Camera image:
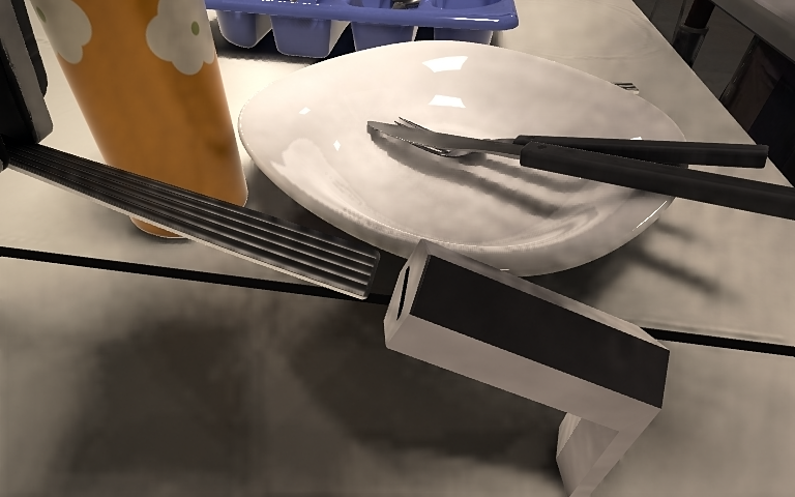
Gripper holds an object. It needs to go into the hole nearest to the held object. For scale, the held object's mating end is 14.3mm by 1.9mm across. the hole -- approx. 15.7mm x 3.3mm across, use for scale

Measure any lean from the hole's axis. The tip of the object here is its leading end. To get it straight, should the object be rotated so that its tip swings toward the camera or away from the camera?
Away from the camera

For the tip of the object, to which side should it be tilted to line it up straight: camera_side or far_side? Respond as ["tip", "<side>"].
["tip", "far_side"]

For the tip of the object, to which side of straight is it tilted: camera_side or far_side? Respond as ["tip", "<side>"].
["tip", "camera_side"]

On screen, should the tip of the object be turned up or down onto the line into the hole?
down

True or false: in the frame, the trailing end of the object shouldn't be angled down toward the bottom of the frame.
True

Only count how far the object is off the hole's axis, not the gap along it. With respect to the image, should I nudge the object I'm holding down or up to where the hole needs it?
down

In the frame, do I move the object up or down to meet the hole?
down
